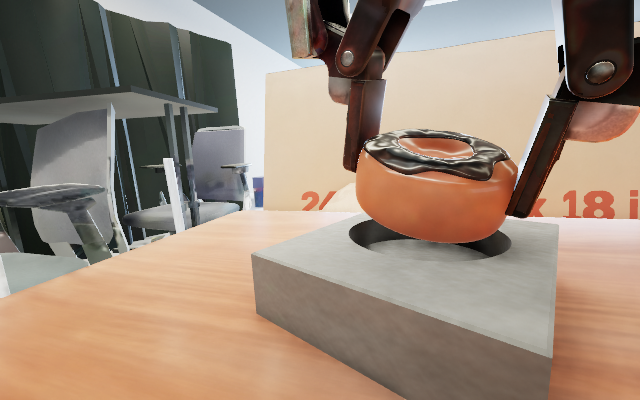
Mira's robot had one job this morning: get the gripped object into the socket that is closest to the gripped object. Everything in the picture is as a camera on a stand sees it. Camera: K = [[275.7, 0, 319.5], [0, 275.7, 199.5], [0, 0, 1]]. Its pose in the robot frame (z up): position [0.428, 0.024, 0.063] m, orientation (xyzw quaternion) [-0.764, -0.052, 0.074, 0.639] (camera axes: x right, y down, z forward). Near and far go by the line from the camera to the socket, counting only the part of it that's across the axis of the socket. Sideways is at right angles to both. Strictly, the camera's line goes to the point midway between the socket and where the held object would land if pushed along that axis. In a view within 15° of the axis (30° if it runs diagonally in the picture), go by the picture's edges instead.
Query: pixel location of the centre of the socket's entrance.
(422, 232)
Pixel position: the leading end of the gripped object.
(423, 203)
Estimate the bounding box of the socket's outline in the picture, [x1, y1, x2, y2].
[348, 215, 510, 261]
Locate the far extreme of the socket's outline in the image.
(422, 215)
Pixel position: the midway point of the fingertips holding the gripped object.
(424, 193)
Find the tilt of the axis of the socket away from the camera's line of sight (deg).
73.4°
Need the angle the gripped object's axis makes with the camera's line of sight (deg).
62.5°
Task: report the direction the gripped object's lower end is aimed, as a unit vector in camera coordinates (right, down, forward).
[-0.03, 0.87, 0.49]
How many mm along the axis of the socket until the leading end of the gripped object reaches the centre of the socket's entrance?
13.1 mm
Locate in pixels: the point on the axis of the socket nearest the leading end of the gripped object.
(422, 203)
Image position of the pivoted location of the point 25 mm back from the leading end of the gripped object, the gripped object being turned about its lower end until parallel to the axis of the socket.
(424, 144)
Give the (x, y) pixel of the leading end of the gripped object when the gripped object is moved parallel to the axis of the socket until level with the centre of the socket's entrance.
(422, 232)
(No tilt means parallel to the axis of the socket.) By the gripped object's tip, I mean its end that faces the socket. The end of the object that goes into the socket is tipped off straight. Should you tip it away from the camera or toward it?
toward
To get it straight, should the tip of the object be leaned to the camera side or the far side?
Lean it 17.1° to the camera side.
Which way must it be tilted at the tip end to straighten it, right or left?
right
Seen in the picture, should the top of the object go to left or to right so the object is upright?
left
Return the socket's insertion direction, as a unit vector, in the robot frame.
[0.00, 0.00, -1.00]
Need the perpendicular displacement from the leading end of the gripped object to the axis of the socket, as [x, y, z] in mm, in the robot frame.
[-0.2, -0.1, 0.0]
